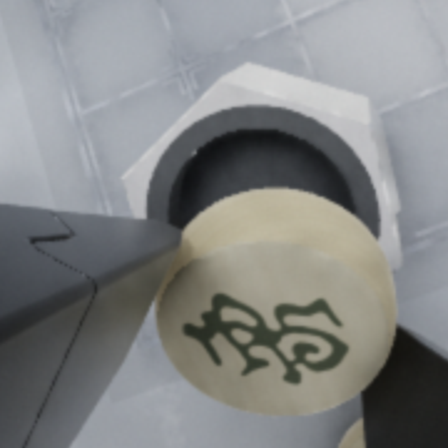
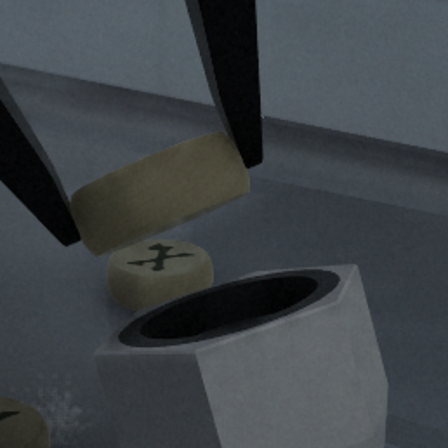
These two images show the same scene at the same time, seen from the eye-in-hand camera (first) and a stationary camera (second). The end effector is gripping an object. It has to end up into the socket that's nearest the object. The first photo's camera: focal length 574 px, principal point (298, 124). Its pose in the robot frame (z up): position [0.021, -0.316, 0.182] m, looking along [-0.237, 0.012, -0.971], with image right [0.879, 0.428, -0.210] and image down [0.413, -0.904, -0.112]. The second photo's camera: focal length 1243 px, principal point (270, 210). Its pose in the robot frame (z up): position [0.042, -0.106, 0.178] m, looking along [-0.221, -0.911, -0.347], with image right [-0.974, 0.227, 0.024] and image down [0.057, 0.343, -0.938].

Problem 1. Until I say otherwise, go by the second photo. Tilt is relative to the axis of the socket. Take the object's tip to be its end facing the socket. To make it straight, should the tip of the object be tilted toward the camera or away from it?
The tip should be tilted 10° away from the camera.
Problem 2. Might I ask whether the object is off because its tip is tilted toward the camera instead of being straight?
Yes
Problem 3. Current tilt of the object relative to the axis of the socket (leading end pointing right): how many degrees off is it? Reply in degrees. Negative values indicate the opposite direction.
8
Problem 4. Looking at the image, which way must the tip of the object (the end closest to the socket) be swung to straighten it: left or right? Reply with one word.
left
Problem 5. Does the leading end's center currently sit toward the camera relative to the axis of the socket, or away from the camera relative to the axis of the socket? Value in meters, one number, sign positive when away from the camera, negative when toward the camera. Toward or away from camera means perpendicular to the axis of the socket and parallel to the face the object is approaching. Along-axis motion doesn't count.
-0.0021
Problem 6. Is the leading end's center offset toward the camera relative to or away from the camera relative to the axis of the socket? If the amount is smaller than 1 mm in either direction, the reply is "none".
toward
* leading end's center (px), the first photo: (280, 275)
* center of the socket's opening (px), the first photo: (260, 221)
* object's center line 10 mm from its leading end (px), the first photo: (274, 319)
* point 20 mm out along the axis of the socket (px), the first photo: (240, 267)
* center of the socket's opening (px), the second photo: (229, 306)
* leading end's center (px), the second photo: (173, 224)
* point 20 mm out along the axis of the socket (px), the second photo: (203, 214)
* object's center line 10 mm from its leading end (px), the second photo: (154, 179)
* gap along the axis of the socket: 0.0198 m
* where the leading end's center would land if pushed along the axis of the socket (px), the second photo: (199, 316)
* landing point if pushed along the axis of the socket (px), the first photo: (294, 229)
